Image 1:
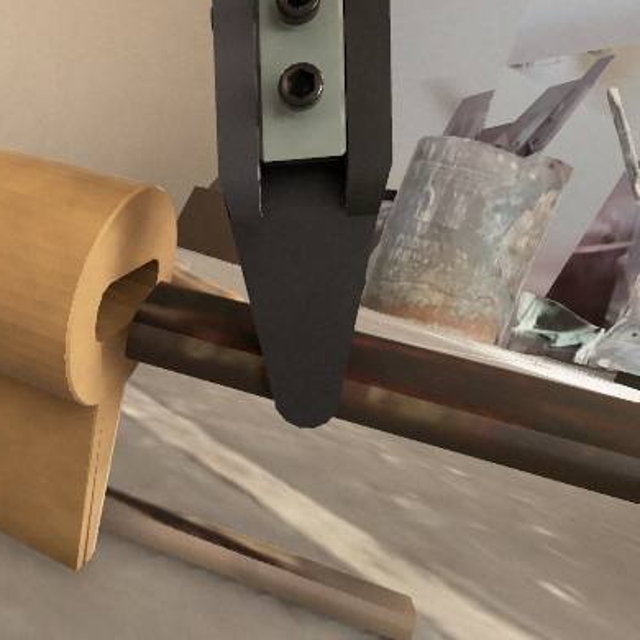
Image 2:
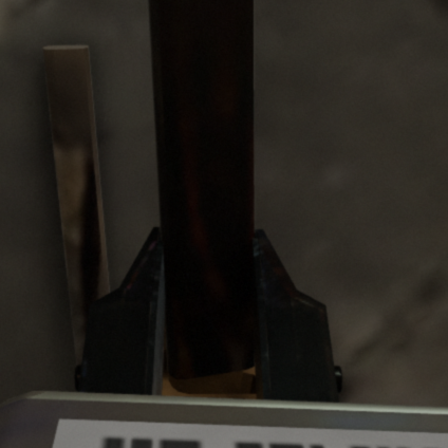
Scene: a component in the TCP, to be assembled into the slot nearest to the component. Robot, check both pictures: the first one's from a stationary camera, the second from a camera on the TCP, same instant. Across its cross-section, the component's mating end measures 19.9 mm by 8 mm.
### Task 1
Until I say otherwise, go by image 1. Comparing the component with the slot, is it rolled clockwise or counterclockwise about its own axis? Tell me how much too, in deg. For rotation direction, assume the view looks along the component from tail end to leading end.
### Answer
Counterclockwise, 1°

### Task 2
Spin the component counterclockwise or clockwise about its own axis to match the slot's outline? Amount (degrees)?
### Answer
Clockwise, 1°

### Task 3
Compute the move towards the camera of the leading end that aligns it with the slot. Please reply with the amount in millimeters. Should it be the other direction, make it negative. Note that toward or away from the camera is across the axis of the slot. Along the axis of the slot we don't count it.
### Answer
+2.0

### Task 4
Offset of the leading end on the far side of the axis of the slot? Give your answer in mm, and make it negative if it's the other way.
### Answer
+2.0

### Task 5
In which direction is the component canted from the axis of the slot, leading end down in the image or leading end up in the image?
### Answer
Down

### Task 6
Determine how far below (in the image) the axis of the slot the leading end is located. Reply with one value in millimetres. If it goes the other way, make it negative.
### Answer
+2.0

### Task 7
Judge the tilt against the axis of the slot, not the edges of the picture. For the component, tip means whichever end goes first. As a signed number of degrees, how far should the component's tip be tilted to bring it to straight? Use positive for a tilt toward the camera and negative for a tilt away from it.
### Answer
-10°

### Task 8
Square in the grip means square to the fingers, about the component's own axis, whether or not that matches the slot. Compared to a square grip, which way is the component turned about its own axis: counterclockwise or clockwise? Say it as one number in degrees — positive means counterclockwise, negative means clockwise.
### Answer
+17
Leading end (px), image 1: [144, 316]
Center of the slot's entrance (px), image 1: [129, 298]
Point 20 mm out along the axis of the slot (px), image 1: [247, 337]
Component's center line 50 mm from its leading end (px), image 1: [470, 404]
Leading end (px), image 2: [211, 366]
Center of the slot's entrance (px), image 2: [217, 382]
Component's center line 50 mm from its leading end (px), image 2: [206, 147]
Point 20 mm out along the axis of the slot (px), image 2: [231, 301]
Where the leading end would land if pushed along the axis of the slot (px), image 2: [209, 377]
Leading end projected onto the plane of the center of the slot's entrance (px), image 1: [129, 311]
